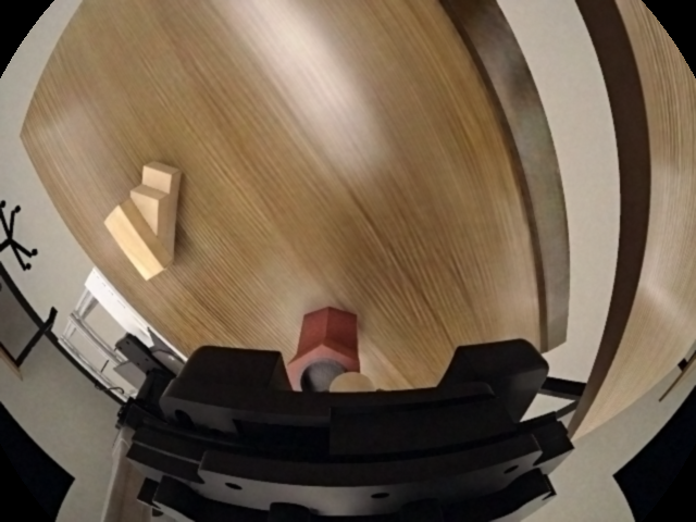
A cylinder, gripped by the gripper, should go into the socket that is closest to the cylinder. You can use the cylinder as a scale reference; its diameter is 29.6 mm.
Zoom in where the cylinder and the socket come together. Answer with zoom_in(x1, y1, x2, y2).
zoom_in(250, 300, 420, 470)
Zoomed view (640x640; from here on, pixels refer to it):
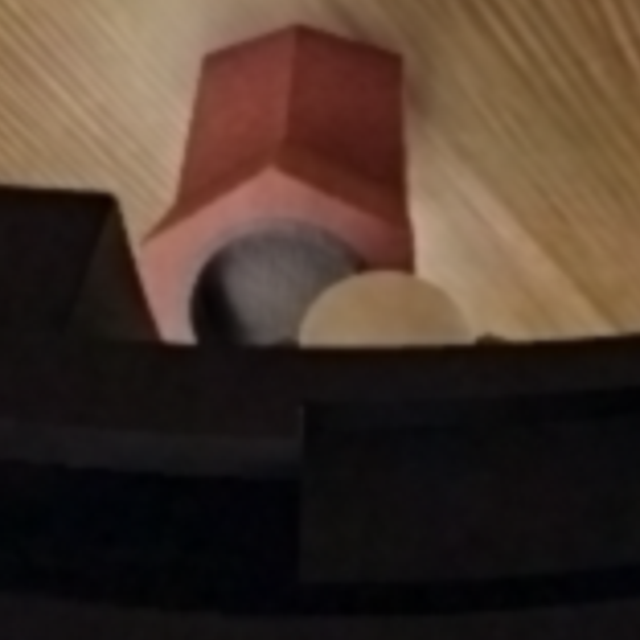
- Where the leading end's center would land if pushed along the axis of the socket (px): (383, 324)
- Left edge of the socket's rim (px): (188, 307)
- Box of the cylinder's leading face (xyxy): [298, 270, 471, 418]
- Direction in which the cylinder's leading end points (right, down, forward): [-0.02, 0.00, 1.00]
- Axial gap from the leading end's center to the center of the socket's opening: 12.5 mm
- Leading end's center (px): (385, 347)
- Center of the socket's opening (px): (280, 317)
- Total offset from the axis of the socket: 18.5 mm
